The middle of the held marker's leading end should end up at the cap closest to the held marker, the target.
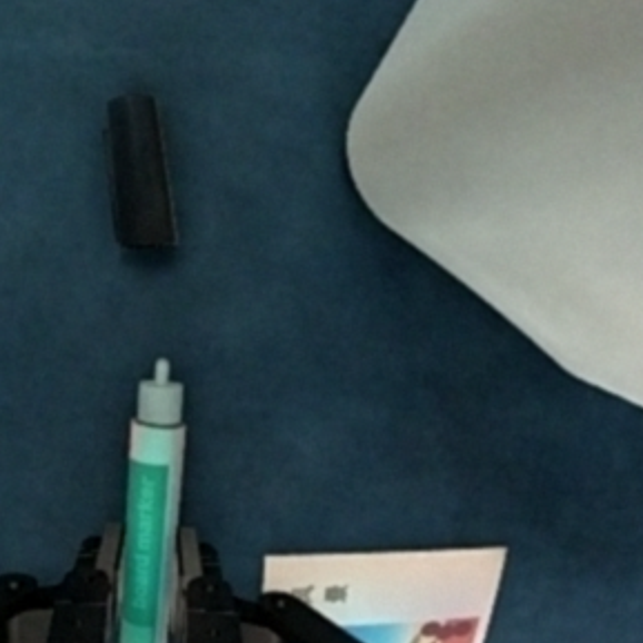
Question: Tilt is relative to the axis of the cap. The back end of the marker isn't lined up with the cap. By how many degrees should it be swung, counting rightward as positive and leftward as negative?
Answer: +10°
